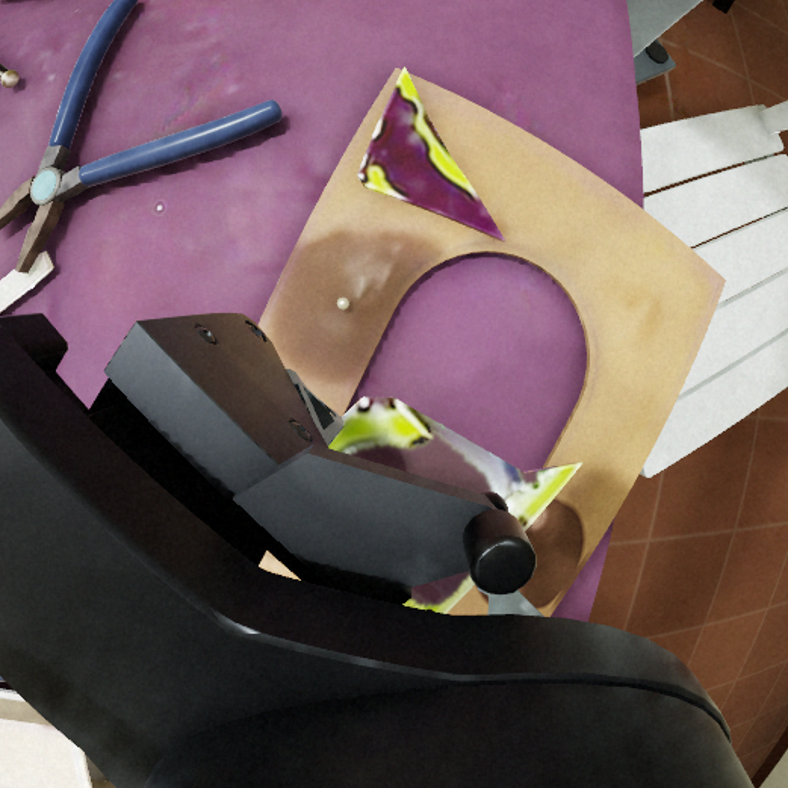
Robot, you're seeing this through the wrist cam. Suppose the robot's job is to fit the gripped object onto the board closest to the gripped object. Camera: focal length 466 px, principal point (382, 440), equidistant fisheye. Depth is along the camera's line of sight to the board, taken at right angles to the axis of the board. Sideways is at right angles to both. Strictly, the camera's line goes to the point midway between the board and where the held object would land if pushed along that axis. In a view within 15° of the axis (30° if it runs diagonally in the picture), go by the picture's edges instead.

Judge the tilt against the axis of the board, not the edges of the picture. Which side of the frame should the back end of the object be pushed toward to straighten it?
Left
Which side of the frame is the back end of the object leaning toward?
Right
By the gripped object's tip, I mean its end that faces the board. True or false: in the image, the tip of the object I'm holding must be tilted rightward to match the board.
True
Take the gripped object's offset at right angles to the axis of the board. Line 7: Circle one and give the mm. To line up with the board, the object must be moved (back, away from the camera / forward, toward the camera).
Forward, toward the camera, 1.3 mm
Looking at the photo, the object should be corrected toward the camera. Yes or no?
Yes
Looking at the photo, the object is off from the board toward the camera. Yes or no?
No
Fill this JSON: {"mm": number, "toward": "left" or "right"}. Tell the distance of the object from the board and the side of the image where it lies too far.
{"mm": 26.6, "toward": "left"}
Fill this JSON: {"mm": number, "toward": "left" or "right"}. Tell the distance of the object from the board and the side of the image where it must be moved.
{"mm": 26.6, "toward": "right"}
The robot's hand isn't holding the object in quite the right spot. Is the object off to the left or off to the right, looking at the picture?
It's off to the left.
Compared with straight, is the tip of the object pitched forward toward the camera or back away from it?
The tip is pitched back away from the camera.
